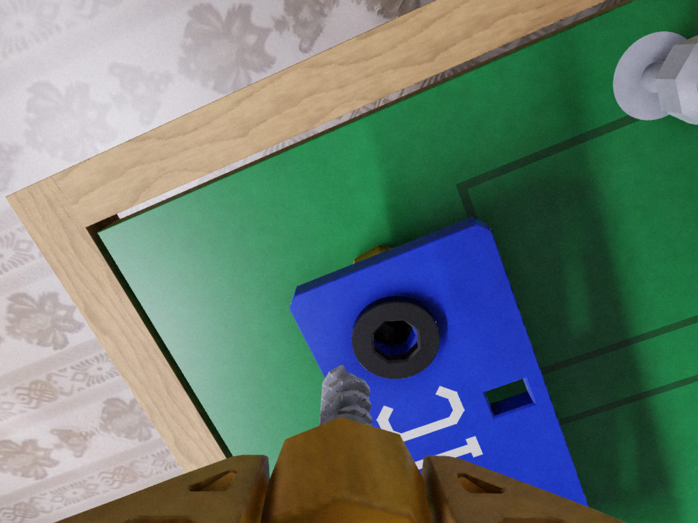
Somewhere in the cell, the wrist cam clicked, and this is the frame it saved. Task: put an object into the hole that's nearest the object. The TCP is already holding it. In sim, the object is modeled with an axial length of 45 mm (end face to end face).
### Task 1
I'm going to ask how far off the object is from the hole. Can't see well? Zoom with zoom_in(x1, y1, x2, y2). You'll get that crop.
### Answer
zoom_in(150, 163, 510, 523)
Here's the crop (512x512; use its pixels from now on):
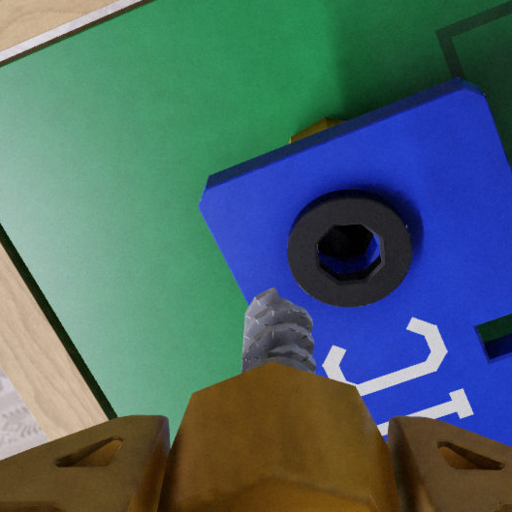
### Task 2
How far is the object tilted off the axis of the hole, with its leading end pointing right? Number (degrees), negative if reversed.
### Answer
-1
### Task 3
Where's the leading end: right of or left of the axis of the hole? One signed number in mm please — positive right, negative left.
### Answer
-13
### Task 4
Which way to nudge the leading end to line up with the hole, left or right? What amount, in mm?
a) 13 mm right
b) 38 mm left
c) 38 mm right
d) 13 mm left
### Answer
a
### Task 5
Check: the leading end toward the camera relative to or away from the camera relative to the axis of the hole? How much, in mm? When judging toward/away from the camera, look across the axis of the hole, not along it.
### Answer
Toward, 7 mm
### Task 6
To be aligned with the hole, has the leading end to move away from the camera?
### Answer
Yes
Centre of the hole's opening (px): (349, 254)
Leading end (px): (278, 313)
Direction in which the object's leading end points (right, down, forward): [0.00, -0.35, 0.94]
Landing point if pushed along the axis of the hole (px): (280, 227)
